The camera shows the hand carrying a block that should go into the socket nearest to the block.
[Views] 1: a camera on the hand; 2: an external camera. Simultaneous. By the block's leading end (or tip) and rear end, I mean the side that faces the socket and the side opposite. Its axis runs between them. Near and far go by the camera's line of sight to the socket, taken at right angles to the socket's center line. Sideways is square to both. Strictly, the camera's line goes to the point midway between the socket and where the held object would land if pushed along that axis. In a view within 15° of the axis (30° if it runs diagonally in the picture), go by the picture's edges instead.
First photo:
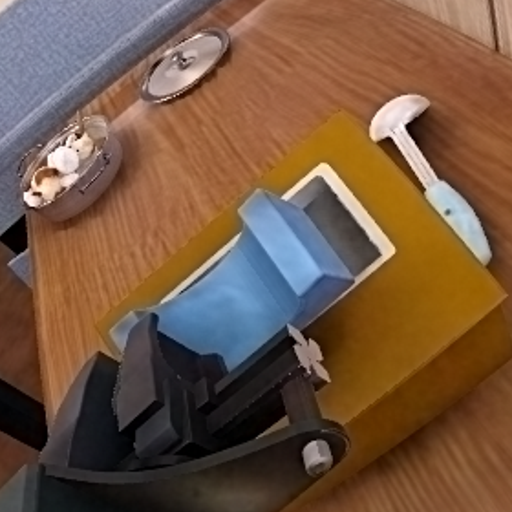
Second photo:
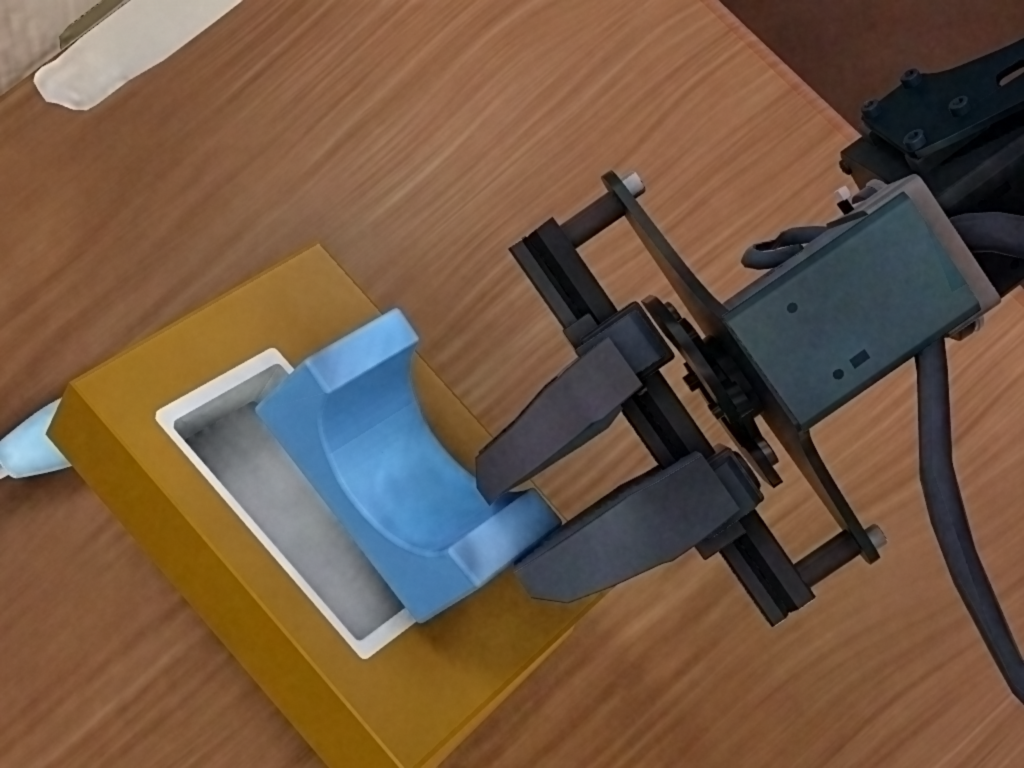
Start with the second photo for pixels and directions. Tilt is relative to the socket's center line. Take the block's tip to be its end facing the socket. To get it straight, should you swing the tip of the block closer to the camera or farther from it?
closer
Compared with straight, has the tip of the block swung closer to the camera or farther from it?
farther
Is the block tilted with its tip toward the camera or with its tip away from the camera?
It's tilted 3° with its tip away from the camera.
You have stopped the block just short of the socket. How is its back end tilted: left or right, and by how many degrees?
Right, 6°
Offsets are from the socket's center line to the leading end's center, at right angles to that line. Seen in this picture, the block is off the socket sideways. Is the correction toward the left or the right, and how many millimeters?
Toward the left, 10 mm
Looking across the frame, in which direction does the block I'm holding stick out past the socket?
To the right.
